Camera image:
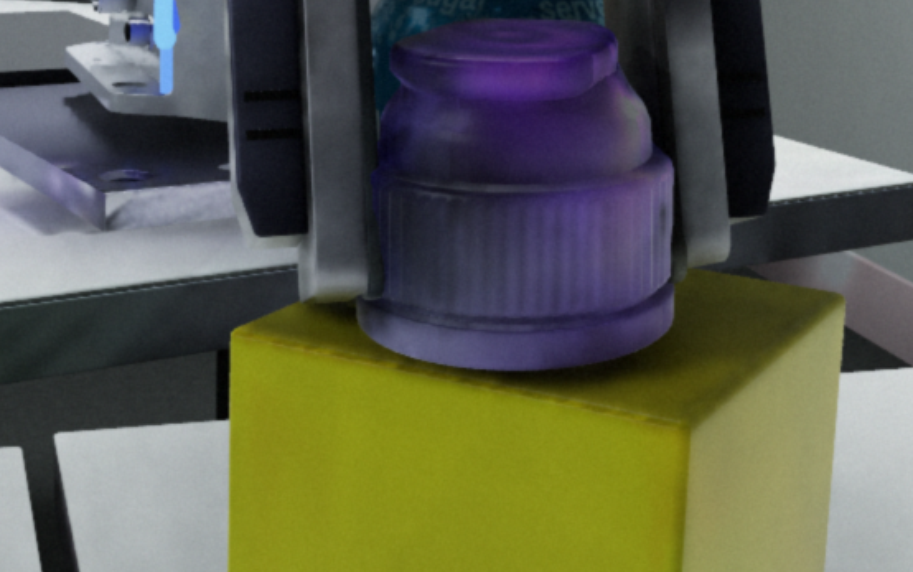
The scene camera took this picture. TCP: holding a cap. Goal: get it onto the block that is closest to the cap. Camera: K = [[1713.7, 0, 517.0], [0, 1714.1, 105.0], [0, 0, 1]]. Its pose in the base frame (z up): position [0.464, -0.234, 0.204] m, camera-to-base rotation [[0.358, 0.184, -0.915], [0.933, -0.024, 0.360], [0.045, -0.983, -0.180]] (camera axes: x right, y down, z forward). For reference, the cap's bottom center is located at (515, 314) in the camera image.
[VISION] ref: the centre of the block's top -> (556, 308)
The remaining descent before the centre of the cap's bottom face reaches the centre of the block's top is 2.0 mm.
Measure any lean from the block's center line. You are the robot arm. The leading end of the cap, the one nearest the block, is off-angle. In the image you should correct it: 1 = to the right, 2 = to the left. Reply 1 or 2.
2

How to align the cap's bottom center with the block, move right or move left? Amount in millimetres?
4 mm right

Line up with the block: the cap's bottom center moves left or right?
right

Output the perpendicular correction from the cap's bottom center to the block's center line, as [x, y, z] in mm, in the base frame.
[-7.0, 7.5, 0.0]

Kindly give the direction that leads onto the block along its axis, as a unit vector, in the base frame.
[0.00, 0.00, -1.00]

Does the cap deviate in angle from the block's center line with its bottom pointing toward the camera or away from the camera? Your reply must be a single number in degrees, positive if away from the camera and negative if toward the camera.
2

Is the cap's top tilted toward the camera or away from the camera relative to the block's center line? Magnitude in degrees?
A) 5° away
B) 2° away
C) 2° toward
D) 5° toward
C

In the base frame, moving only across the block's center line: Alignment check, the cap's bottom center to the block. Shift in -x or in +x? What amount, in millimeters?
7 mm -x

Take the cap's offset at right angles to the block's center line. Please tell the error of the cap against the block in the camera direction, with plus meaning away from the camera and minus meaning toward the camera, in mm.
-9 mm

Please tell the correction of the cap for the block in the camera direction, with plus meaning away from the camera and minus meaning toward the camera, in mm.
+9 mm

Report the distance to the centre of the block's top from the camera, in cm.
18.4 cm

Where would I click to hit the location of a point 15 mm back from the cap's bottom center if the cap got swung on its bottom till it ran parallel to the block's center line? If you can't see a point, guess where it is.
(521, 170)

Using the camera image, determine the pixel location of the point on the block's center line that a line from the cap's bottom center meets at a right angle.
(557, 290)

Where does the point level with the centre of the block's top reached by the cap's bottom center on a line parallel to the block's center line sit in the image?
(514, 333)
